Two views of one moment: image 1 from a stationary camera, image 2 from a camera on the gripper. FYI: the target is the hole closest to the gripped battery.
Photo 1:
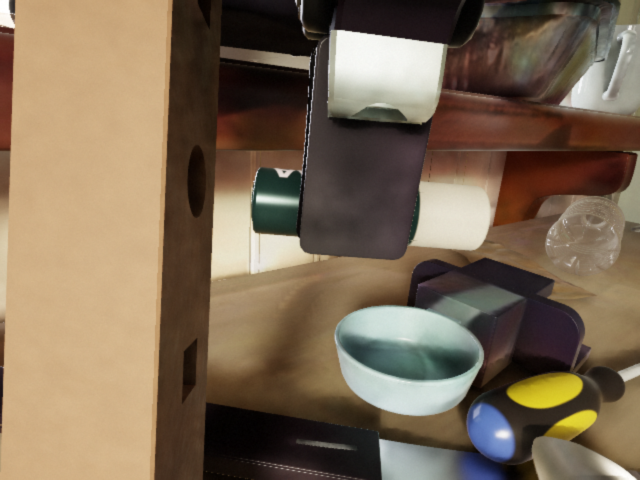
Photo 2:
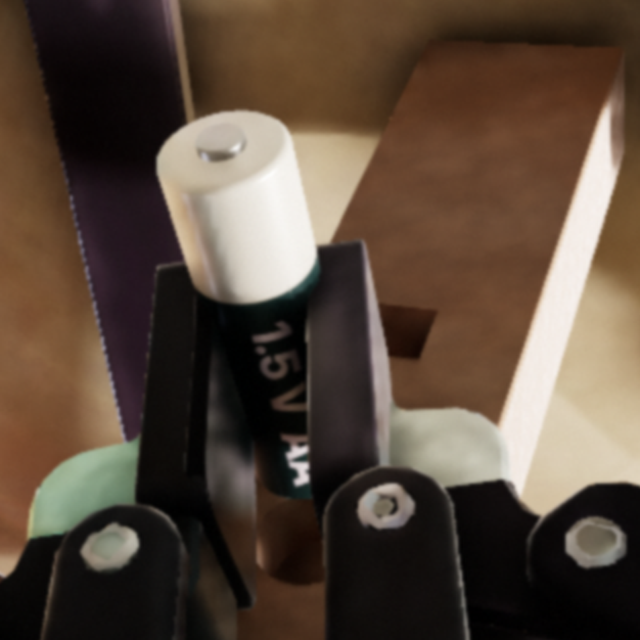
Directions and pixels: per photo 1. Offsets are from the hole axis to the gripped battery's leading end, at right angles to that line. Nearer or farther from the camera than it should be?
nearer

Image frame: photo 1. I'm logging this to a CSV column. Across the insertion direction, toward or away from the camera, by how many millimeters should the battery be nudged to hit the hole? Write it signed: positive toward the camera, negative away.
-2

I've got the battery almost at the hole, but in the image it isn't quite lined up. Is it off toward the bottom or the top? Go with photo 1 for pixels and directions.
bottom

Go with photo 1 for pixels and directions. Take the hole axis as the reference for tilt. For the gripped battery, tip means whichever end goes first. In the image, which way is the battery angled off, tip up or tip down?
Tip up
